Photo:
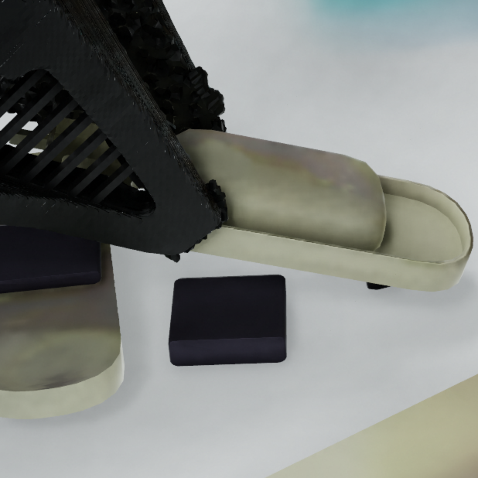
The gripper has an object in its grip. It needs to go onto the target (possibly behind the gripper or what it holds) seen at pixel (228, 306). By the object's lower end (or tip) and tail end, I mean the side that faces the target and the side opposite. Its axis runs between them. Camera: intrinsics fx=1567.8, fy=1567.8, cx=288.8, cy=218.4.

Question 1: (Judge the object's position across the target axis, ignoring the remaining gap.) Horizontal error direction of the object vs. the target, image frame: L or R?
R
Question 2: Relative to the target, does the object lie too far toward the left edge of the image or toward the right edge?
It lies too far toward the right edge.
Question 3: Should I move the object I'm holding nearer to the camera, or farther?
I should move it nearer.
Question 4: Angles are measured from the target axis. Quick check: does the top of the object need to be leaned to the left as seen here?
Yes.
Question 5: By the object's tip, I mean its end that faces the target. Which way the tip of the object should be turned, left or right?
It should be turned to the right.
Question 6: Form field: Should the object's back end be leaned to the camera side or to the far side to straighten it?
The back end should be leaned 3° to the far side.
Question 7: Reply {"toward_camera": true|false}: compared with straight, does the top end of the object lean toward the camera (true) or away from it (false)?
{"toward_camera": true}
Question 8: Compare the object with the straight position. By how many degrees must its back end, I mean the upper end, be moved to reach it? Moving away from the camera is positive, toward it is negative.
+3°
